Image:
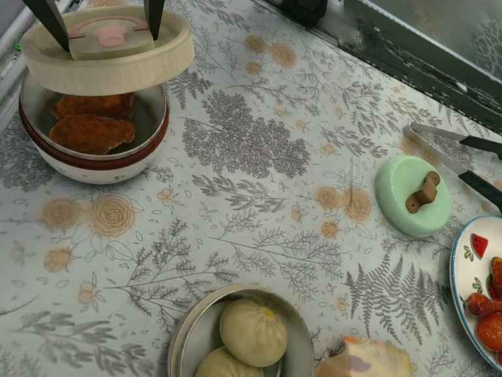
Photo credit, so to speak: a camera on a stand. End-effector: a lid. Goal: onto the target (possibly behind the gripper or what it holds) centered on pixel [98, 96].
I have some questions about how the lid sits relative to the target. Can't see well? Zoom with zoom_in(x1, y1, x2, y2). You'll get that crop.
zoom_in(0, 0, 300, 300)
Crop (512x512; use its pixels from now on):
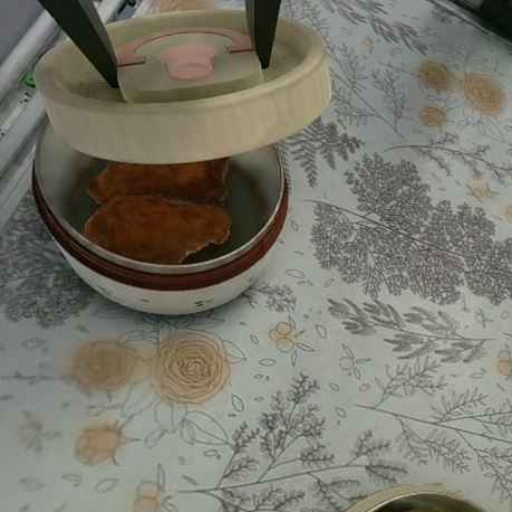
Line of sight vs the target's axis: 32.9 degrees
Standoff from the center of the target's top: 33.2 mm
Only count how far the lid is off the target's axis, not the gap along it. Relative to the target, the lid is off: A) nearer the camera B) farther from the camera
B
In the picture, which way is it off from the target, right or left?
right
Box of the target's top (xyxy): [35, 69, 284, 268]
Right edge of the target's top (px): [284, 173]
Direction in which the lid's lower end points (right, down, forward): [-0.01, 0.72, 0.70]
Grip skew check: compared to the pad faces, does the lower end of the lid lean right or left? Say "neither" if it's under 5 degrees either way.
neither
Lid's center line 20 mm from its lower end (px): [186, 51]
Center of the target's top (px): [168, 164]
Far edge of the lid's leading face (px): [212, 51]
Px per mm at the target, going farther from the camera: 1.8
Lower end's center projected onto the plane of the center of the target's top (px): [198, 142]
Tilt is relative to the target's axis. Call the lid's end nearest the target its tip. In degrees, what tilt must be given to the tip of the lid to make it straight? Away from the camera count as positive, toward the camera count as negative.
+29.4°
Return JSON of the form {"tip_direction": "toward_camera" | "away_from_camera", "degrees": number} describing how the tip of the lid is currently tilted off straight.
{"tip_direction": "toward_camera", "degrees": 29.4}
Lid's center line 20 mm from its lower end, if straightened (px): [199, 66]
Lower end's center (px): [199, 98]
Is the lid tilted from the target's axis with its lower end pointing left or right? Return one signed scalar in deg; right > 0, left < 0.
+14.4
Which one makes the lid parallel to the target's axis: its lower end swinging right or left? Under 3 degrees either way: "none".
Left
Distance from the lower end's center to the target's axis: 19.4 mm
